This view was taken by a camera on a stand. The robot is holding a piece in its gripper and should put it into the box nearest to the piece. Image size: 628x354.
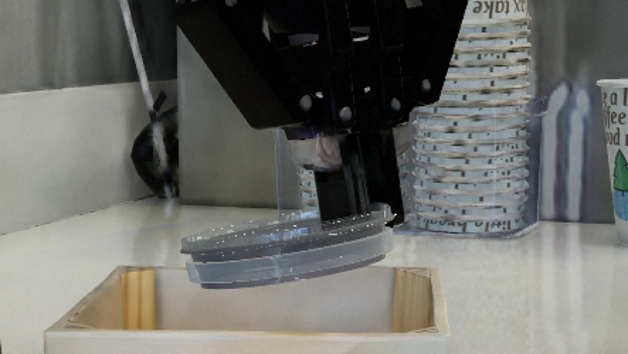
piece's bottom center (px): (292, 271)
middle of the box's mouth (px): (262, 298)
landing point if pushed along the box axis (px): (293, 299)

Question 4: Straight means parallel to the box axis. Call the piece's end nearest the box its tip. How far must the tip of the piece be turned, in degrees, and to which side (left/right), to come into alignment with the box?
9 degrees, left

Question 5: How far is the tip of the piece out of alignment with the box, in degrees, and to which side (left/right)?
9 degrees, right

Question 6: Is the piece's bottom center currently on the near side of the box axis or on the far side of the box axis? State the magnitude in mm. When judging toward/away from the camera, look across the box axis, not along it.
Unclear from this view: probably between 8 mm to the near side and 4 mm to the far side. I'd look again from closer, or from another side.

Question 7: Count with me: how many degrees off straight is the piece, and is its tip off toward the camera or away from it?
4 degrees, toward the camera.
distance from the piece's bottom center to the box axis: 12 mm
